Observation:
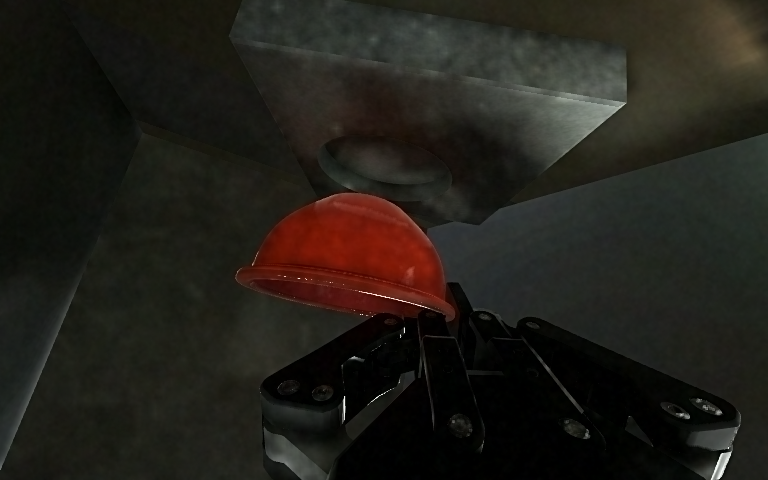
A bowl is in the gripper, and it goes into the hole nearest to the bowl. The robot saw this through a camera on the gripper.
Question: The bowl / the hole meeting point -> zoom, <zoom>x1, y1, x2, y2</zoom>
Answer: <zoom>200, 80, 520, 400</zoom>
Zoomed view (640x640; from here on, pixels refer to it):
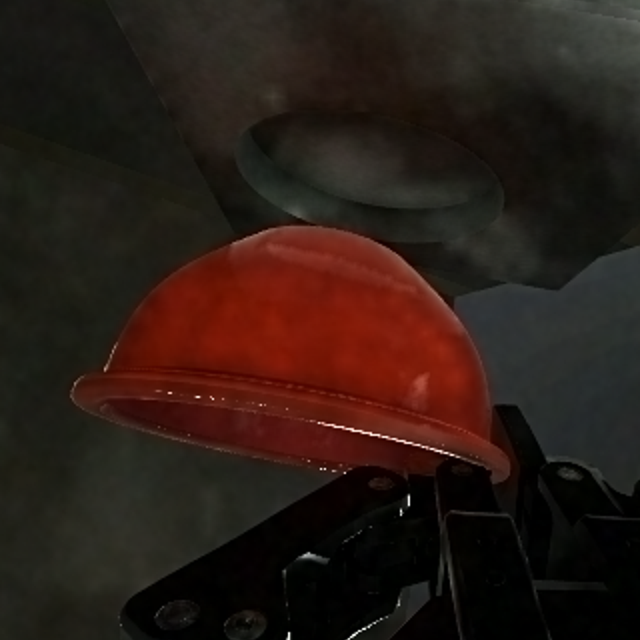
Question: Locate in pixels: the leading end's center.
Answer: (331, 265)
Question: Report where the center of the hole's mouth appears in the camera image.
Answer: (368, 189)
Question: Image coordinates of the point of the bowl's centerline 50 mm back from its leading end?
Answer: (296, 437)
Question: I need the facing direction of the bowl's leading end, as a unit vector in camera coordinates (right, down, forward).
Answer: [0.16, -0.93, 0.33]
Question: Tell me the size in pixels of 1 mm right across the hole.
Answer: 3.3
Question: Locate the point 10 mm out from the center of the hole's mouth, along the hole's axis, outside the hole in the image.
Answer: (362, 220)
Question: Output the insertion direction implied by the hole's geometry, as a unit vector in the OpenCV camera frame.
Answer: [0.18, -0.96, 0.23]
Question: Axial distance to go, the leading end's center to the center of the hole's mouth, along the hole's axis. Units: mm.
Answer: 25.2 mm
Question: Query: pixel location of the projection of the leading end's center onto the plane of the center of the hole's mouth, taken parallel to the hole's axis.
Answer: (347, 186)
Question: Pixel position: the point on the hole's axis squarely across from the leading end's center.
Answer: (352, 268)
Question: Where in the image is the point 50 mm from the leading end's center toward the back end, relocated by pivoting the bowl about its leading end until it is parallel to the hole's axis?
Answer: (295, 438)
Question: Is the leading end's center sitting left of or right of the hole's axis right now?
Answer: left
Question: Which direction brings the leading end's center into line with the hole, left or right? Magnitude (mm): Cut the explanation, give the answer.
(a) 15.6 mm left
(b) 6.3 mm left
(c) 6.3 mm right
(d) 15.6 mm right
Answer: c
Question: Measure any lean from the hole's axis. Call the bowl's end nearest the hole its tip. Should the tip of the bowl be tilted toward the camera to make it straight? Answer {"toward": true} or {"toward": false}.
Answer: {"toward": true}
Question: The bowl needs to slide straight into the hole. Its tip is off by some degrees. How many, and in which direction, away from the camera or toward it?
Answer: 6 degrees, away from the camera.
